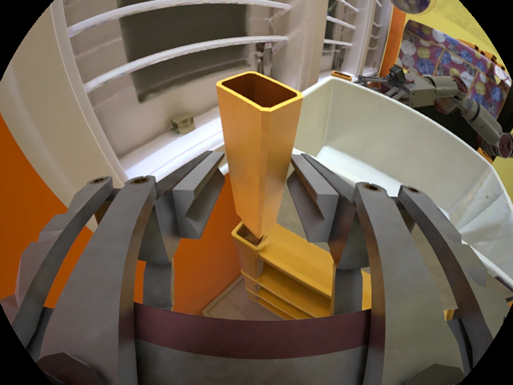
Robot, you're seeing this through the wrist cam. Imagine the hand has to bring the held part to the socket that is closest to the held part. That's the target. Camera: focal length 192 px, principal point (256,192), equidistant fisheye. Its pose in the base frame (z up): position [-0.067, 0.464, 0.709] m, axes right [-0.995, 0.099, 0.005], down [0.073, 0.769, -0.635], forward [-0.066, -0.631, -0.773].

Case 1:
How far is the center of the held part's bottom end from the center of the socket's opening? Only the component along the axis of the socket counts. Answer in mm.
Hard to tell from this far: roughly 11 to 34 mm. A closer look would settle it.
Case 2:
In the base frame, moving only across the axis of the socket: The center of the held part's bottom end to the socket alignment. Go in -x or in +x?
+x
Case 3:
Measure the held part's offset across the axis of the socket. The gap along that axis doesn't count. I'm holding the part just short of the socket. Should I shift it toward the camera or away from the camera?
I should shift it away from the camera.
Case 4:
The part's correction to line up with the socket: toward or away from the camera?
Away
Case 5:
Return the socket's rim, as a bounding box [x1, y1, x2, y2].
[235, 222, 263, 246]
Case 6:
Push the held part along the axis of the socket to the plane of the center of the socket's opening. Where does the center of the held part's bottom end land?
(255,237)
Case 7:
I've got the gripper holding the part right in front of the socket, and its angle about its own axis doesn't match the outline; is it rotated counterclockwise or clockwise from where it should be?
It's rotated 14.0° clockwise from where it should be.
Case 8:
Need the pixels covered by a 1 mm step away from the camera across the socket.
0.8
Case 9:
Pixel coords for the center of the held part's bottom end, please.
(255,225)
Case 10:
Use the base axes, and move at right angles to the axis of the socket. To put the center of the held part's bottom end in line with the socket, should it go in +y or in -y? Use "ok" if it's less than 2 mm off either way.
-y
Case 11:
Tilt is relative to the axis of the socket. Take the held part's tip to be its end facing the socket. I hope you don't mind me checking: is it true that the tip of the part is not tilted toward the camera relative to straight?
Yes
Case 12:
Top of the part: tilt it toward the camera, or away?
Away
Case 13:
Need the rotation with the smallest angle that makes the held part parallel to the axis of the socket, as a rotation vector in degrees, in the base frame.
[7, 0, 0]
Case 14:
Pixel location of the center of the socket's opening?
(249,234)
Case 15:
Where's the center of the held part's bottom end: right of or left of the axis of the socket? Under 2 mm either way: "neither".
Right
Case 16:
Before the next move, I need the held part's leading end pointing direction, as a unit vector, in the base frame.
[-0.01, -0.12, -0.99]
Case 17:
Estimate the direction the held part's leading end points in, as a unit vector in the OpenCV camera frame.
[-0.01, 0.53, 0.85]
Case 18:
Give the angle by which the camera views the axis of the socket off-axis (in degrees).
27.0 deg
